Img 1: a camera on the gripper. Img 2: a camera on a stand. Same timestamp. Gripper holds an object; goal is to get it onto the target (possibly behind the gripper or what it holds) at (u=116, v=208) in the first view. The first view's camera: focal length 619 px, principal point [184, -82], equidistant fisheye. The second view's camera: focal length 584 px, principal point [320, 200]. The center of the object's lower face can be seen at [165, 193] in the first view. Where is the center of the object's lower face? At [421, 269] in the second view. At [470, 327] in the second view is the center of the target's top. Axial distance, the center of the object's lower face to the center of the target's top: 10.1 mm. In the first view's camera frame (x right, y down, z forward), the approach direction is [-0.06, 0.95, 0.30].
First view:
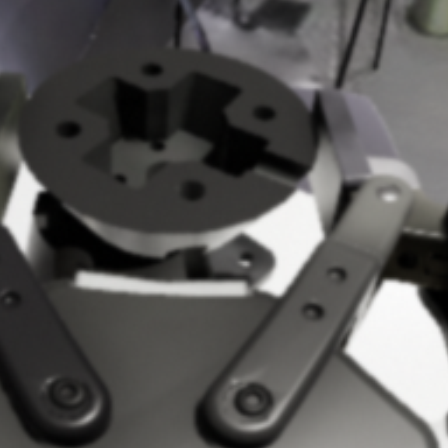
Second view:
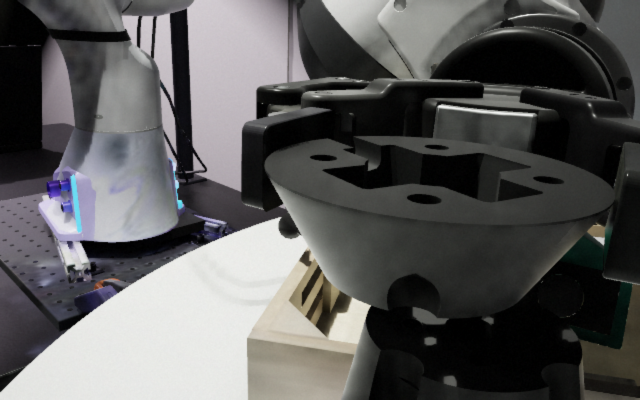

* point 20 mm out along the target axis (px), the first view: [116, 155]
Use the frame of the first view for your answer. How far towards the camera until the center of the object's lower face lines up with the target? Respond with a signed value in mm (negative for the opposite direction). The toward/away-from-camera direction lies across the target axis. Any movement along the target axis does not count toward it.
-4
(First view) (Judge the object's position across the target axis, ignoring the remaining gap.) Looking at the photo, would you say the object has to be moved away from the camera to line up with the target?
Yes
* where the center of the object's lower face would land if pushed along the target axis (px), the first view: [163, 218]
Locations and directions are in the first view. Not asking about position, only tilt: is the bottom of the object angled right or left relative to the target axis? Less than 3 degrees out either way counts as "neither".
neither
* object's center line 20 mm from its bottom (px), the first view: [168, 137]
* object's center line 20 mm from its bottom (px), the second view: [429, 188]
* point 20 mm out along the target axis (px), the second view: [480, 246]
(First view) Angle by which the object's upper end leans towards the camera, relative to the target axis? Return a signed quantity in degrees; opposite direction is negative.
1
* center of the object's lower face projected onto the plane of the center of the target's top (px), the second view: [417, 308]
